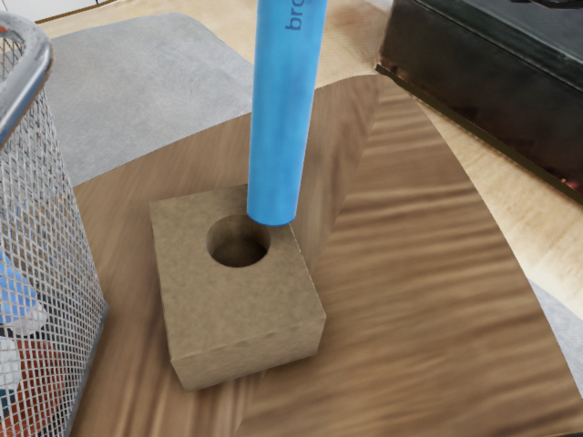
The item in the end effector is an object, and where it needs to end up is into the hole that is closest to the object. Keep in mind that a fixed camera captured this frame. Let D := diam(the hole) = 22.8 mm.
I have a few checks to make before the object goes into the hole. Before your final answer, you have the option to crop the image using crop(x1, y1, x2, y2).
crop(150, 0, 470, 320)
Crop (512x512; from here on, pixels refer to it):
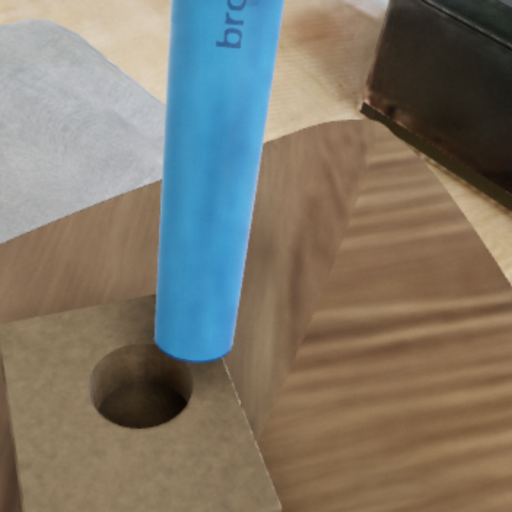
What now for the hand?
Tilt the object's top 4.4° to the left and 16.8° toward the viewer, pivoting on its leading end. Move the object 11.7 mm to the left and 6.2 mm toward the viewer. Then push it straight in.
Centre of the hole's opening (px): [141, 384]
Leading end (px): [193, 339]
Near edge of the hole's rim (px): [140, 428]
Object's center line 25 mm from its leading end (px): [204, 235]
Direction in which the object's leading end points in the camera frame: [-0.11, 0.82, 0.57]
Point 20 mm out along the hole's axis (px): [136, 325]
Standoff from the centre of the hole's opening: 7.4 mm
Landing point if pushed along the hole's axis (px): [193, 360]
